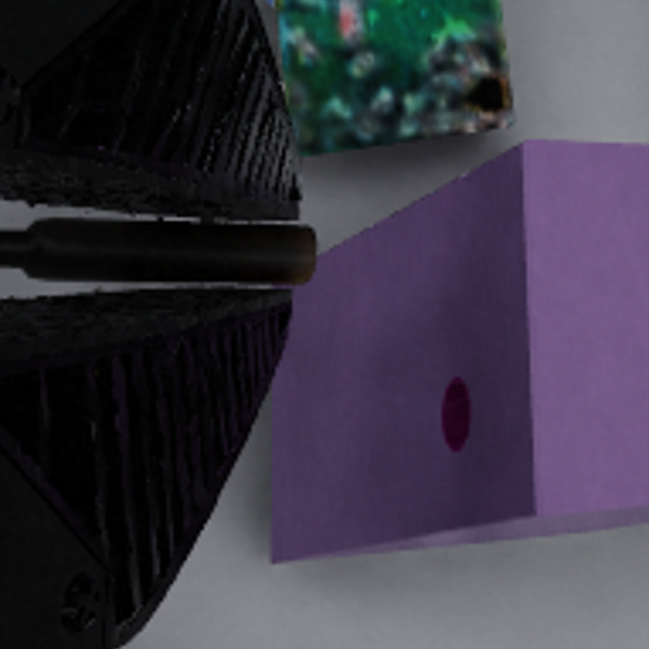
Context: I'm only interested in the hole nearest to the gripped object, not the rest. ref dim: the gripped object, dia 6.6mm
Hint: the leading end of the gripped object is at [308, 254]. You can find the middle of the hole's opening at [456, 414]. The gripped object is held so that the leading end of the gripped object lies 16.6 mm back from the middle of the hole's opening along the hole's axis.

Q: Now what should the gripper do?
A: Shift the gripped object 18.3 mm toward the bottom of the picture and 4.0 mm to the near side. Then push it straight in.
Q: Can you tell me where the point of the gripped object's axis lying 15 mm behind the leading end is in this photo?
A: [169, 251]
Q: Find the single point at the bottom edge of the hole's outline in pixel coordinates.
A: [455, 448]
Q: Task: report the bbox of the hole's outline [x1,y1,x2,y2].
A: [443, 381, 469, 447]
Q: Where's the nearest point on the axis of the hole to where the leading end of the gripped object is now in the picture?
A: [311, 422]
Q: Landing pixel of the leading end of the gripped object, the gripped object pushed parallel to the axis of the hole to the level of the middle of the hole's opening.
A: [447, 255]
